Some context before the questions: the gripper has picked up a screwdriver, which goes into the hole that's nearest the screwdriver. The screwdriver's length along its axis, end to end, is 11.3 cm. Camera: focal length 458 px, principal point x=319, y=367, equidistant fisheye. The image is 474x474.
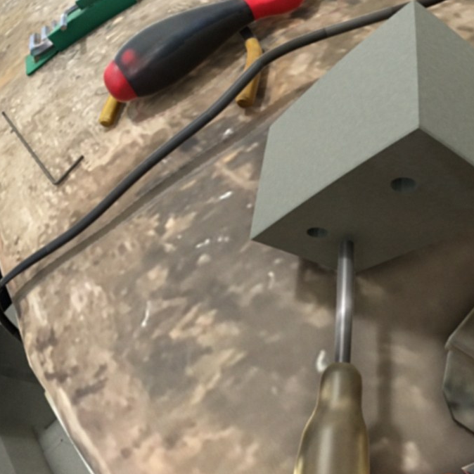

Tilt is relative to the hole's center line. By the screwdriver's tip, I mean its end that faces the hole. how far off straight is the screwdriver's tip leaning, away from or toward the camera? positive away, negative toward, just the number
+6°

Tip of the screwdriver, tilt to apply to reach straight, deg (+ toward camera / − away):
6°

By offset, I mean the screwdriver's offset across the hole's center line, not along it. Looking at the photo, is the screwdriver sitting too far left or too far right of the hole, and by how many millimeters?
Too far right, 8.7 mm

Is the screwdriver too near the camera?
No

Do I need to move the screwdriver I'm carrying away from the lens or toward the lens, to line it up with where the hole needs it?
I need to move it toward the lens.

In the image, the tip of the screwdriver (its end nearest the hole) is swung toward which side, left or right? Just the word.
left

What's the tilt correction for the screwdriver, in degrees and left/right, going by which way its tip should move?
3° right
